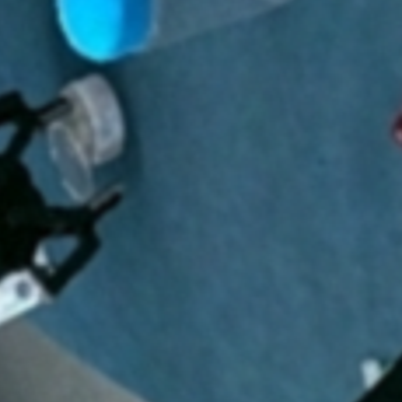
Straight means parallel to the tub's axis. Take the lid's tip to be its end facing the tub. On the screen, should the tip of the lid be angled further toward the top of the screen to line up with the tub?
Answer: No

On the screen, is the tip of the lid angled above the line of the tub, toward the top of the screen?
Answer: Yes

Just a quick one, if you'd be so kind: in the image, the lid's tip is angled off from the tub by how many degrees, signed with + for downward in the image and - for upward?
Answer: -6°

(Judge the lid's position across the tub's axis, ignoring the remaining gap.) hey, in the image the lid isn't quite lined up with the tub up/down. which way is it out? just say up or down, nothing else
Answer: down

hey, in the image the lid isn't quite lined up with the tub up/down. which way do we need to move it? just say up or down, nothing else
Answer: up
